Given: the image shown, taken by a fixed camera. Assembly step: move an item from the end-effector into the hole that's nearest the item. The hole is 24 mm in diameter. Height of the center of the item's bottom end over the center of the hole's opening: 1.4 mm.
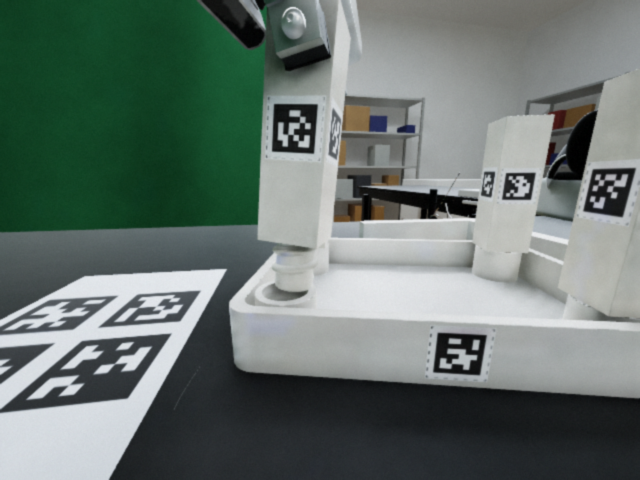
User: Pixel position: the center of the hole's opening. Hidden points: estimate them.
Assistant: (285,290)
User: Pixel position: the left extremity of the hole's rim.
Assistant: (262,291)
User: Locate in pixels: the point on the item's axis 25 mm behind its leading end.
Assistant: (296,240)
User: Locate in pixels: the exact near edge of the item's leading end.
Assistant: (294,292)
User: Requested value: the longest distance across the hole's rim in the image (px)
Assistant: 46
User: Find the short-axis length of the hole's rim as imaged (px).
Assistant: 19
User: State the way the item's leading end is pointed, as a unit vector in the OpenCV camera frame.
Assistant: [-0.09, 0.98, 0.20]
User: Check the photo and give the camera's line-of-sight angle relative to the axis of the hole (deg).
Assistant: 66
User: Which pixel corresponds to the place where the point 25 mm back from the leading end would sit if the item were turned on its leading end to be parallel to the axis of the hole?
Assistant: (292,240)
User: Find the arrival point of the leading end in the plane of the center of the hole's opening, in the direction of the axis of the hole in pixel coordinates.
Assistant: (293,287)
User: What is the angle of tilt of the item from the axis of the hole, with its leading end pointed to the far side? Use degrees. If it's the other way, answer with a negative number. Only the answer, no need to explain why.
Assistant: -1
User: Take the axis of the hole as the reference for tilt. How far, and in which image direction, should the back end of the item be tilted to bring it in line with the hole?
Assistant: 5° to the left
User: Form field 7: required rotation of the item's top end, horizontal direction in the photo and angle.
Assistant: Left, 5°
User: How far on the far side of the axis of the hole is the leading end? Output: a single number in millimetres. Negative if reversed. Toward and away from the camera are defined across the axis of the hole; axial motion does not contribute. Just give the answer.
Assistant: 3
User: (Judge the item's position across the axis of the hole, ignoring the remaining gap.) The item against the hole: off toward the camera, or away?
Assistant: away
